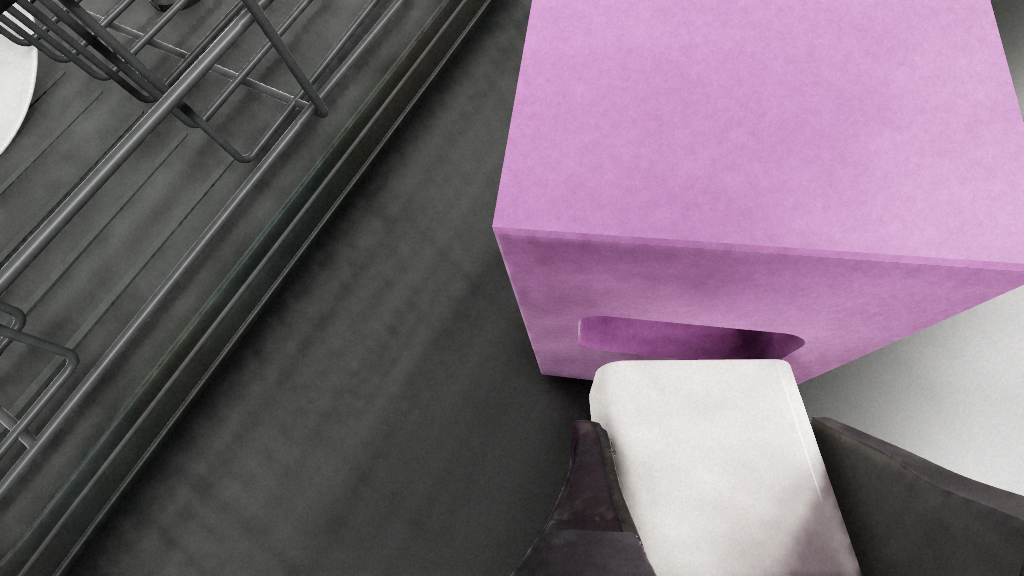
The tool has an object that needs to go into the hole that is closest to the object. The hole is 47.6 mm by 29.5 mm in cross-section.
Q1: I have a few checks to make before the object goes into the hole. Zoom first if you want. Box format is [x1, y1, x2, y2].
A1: [520, 126, 970, 576]
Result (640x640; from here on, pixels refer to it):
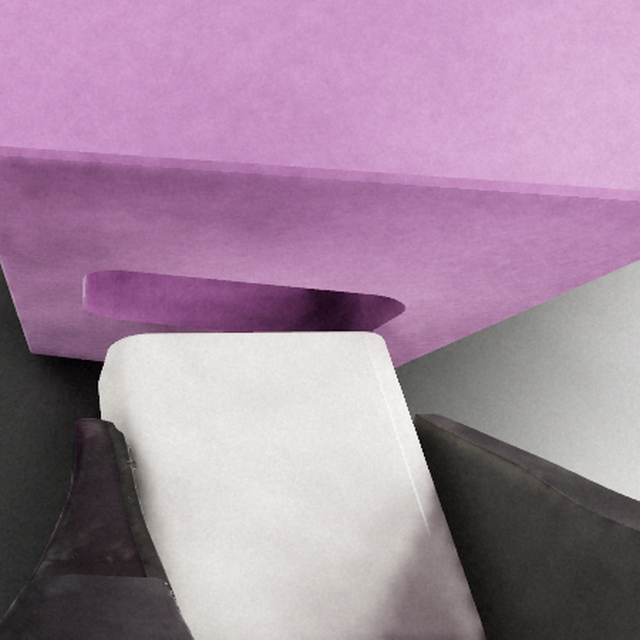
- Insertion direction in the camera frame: [0.14, -0.93, 0.35]
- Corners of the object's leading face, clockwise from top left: (112, 332), (399, 330), (331, 391), (93, 392)
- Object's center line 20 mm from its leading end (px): (255, 481)
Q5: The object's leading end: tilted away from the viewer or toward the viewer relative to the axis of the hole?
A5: Away
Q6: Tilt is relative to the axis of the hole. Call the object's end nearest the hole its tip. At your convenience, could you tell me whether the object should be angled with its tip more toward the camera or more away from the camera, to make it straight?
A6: Toward
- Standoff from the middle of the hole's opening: 6.7 mm
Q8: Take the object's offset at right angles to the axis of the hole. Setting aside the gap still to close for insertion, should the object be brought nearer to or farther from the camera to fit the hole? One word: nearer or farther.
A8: nearer
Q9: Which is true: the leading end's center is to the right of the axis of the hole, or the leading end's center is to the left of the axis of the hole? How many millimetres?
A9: Right, 0.8 mm
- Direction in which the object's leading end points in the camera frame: [0.00, -0.84, 0.55]
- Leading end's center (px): (231, 364)
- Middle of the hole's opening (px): (227, 308)
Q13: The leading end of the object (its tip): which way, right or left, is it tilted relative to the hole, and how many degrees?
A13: Left, 11°
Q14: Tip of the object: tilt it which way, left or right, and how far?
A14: 11° to the right
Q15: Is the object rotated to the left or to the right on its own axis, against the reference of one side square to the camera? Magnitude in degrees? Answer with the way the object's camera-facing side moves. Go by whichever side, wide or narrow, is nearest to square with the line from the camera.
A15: Right, 19 degrees
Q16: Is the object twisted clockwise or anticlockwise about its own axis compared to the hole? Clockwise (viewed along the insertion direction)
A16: Clockwise
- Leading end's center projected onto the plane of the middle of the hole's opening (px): (232, 327)
